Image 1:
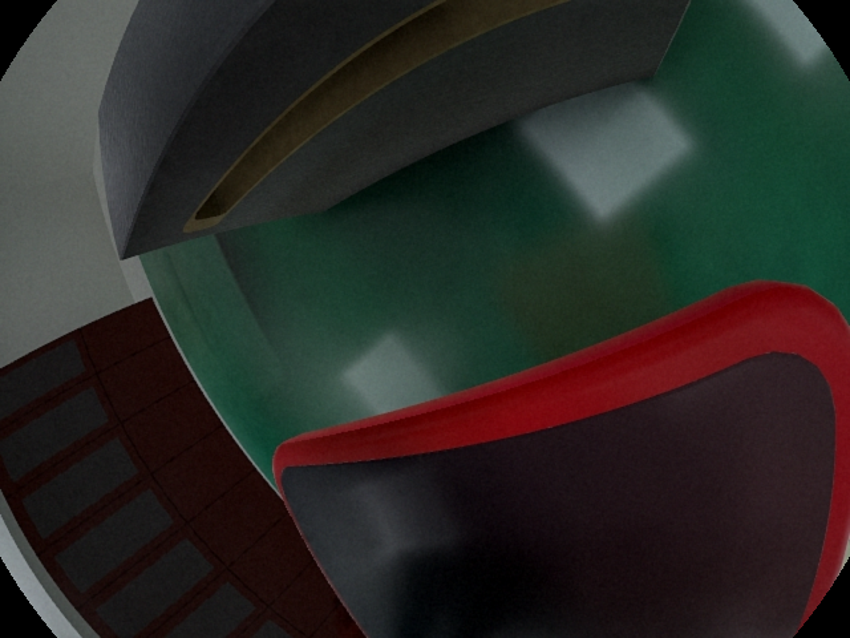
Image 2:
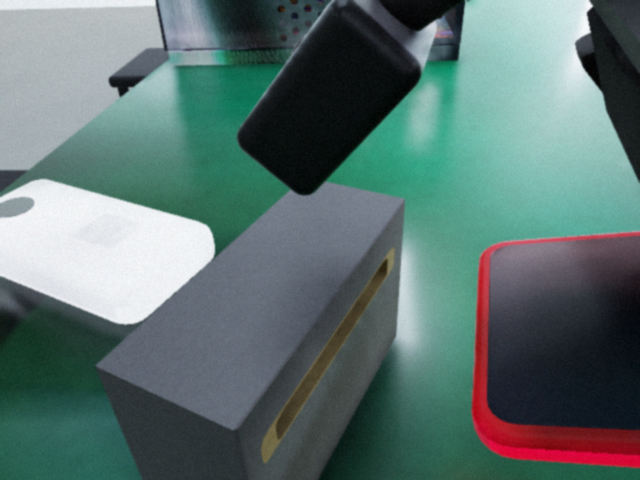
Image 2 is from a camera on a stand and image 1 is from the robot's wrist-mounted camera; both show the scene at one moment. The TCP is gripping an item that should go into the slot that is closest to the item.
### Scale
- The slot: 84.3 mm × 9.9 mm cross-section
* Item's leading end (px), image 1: (425, 404)
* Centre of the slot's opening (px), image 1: (317, 110)
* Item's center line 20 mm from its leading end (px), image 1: (486, 548)
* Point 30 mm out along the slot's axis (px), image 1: (383, 293)
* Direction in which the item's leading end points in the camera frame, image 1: [-0.37, -0.92, 0.12]
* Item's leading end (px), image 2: (476, 329)
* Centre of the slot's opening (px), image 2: (341, 334)
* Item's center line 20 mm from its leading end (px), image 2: (547, 328)
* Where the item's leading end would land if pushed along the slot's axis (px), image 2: (352, 292)
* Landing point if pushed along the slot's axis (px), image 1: (298, 58)
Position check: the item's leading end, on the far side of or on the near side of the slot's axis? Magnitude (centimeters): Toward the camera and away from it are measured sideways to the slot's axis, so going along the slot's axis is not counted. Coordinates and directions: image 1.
Near side, 1.5 cm
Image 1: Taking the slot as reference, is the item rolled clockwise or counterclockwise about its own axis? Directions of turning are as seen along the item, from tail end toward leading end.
Counterclockwise
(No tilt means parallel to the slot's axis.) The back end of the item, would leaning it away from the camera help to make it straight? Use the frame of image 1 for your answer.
Yes
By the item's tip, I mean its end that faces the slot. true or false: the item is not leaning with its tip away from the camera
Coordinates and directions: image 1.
false
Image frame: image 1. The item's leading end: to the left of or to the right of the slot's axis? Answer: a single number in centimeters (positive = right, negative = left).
0.0
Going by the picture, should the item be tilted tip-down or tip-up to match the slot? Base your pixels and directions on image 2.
tip-up
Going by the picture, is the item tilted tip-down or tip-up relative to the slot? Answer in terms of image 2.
tip-down
